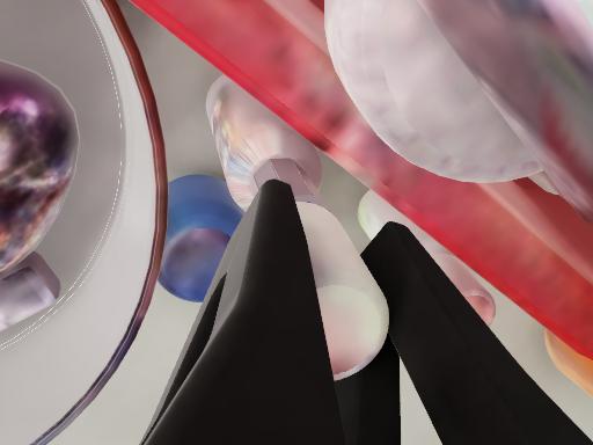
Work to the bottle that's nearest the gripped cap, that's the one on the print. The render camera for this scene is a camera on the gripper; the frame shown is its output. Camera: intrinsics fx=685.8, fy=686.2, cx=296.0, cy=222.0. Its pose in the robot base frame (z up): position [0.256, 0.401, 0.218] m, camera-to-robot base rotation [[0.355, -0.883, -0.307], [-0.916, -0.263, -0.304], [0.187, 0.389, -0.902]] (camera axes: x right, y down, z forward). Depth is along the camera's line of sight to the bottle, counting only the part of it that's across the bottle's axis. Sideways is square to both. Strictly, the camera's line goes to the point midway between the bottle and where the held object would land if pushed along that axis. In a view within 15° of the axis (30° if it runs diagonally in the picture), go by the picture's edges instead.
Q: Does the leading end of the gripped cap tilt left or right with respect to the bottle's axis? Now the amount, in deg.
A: 0°

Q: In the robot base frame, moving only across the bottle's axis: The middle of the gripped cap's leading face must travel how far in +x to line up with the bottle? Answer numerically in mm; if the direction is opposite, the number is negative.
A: -3
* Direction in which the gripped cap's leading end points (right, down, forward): [-0.18, -0.39, 0.90]
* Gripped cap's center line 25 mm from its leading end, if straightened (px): (329,328)

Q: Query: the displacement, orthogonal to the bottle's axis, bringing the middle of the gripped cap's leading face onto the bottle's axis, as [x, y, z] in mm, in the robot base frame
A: [-2.8, -6.2, 0.0]

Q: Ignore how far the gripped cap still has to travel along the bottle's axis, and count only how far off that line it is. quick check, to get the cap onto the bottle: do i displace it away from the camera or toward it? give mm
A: away from the camera, 6 mm

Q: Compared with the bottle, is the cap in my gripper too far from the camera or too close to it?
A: It's too close to the camera.
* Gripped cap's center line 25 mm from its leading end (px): (327,328)
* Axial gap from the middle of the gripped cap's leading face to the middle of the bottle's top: 20 mm
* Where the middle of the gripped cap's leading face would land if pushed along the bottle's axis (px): (274,202)

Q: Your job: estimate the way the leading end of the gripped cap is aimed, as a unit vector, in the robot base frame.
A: [0.00, -0.01, -1.00]
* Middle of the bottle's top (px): (299,224)
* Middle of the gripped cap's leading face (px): (293,246)
